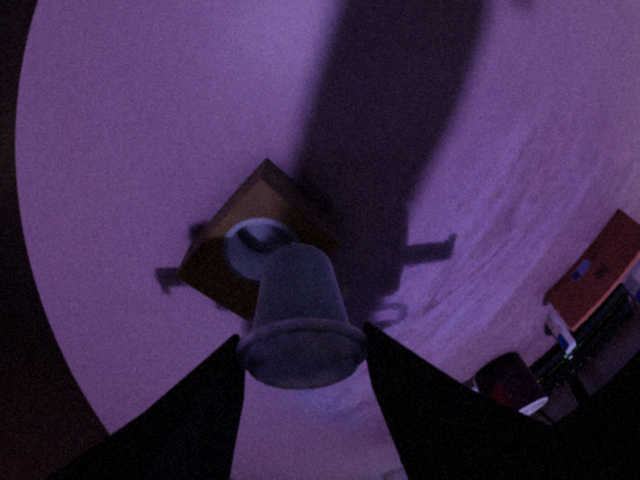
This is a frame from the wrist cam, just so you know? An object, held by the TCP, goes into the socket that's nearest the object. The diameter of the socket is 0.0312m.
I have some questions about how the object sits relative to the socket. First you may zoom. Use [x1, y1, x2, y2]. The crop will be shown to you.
[230, 150, 520, 440]
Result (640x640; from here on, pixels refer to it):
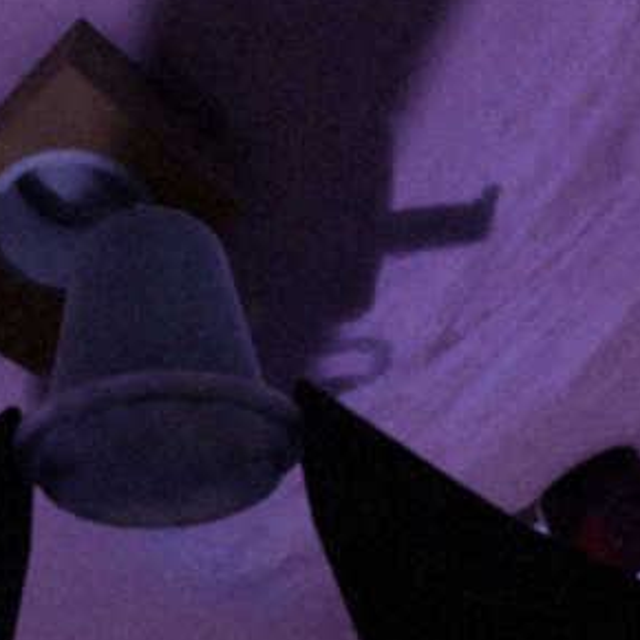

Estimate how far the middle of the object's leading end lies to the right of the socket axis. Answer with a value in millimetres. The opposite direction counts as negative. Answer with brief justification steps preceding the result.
Leading end at (149, 257), socket at (71, 230)
Gap along the axis ≈ 17.4 mm
Pushed straight in, it lands at (147, 200)
Its miss has a component of 74.3 px to the right
Scale that way ≈ 5.17 px/mm
Offset = 74.3 / 5.17 = 14.4 mm
Answer: 14.4

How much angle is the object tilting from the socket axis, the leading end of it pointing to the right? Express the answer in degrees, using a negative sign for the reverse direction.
-2

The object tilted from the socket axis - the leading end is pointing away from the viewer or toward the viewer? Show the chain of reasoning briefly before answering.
Leading end at (149, 257)
30 mm back along its center line: (158, 416)
If it were straight, that would be at (154, 401)
The difference has a component of 16.2 px away from the viewer
At about 4.49 px/mm, that's 16.2 / 4.49 = 3.6 mm
Its tail end leans asin(3.6 / 30) = 7° that way, so its leading end points toward the viewer
Answer: Toward

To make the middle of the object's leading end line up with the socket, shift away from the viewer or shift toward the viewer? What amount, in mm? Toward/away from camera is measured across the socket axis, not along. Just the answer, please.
8.4 mm away

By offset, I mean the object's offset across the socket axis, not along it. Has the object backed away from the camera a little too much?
No

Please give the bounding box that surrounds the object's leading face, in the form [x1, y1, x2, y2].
[76, 202, 221, 304]

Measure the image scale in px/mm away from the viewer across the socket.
4.1

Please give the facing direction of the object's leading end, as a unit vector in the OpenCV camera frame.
[-0.09, -0.65, 0.76]

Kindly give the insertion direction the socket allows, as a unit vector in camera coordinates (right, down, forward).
[-0.08, -0.55, 0.83]
